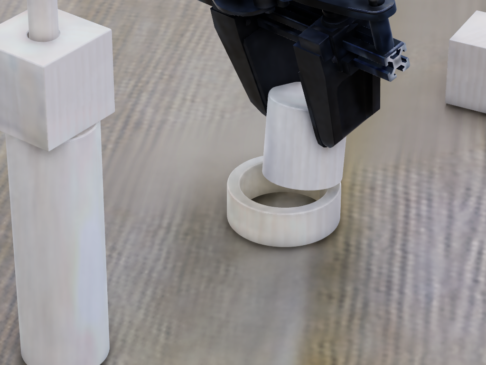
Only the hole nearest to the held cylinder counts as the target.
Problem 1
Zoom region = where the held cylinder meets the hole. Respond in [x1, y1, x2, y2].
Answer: [210, 50, 430, 270]
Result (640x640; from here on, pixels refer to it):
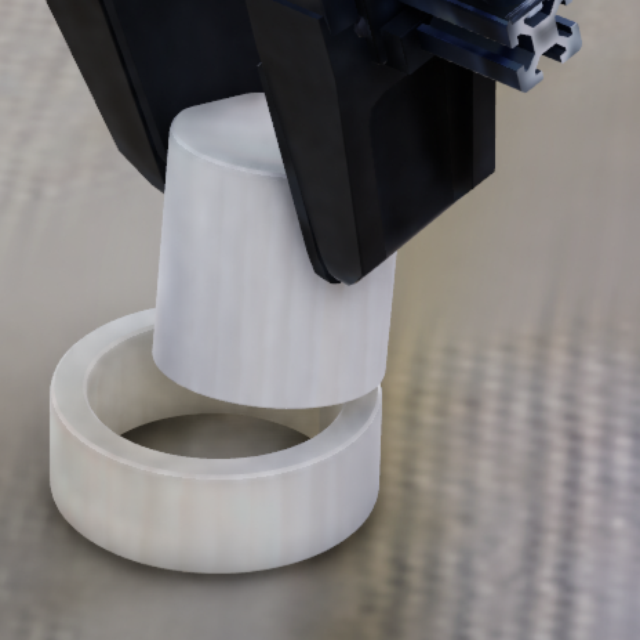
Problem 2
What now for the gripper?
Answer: Swing the held cylinder's top 4° left and 9° toward the camera, pivoting on its leading end. Shift the held cylinder 6.5 mm left and 1.6 mm away from the camera. Then slide it straight in.
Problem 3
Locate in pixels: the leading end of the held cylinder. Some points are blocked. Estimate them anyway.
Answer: (268, 362)
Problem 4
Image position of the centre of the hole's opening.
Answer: (216, 385)
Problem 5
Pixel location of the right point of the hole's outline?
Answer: (346, 388)
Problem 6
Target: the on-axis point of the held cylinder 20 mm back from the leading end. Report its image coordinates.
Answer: (281, 214)
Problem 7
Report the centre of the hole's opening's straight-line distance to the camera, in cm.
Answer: 69.3 cm
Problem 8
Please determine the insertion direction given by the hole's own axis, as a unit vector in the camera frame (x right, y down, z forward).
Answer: [0.00, 0.85, 0.53]
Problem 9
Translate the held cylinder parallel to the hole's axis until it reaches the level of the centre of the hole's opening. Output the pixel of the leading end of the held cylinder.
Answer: (267, 393)
